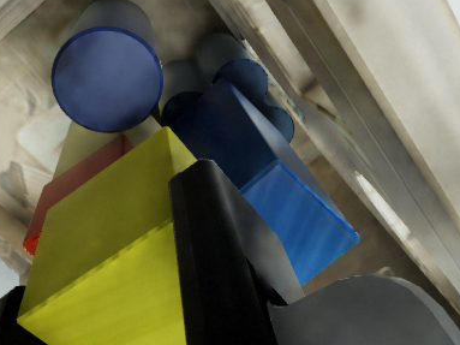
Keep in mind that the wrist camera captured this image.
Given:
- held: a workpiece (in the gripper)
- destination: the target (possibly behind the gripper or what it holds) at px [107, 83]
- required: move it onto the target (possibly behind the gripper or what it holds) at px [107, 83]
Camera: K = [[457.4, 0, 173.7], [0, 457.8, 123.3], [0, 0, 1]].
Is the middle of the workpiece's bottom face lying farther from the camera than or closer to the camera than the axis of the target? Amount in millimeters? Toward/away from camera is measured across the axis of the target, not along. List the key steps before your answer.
Leading end at (152, 216), target at (107, 83)
Gap along the axis ≈ 36.9 mm
Pushed straight on, it lands at (146, 140)
Its miss has a component of 55.8 px farther from the camera
Scale that way ≈ 3.51 px/mm
Offset = 55.8 / 3.51 = 15.9 mm
Answer: 15.9 mm farther
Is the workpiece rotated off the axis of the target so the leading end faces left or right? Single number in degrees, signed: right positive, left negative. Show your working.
Leading end at (152, 216)
20 mm back along its center line: (156, 292)
If it were straight, that would be at (157, 288)
The difference has a component of 1.0 px left
At about 6.25 px/mm, that's 1.0 / 6.25 = 0.2 mm
Its tail end leans asin(0.2 / 20) = 1° that way, so its leading end points right
Answer: 1
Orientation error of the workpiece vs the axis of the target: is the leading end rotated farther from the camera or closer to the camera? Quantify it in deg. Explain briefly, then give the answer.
If it were straight, the workpiece would be seen about 34° from end-on
It's seen about 36° from end-on
Its tail end leans 36 - 34 = 2° farther from the camera, so its leading end points closer to the camera
Answer: 2 deg closer
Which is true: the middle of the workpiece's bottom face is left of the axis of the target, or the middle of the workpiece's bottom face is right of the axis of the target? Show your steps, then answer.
Leading end at (152, 216), target at (107, 83)
Gap along the axis ≈ 36.9 mm
Pushed straight on, it lands at (146, 140)
Its miss has a component of 40.2 px right
Scale that way ≈ 3.78 px/mm
Offset = 40.2 / 3.78 = 10.6 mm
Answer: Right
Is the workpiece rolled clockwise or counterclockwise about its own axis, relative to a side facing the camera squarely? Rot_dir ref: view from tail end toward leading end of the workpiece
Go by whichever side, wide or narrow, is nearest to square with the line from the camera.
Counterclockwise
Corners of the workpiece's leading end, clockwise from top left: (46, 209), (166, 123), (252, 223), (140, 294)
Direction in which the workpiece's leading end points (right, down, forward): [-0.07, -0.42, 0.90]
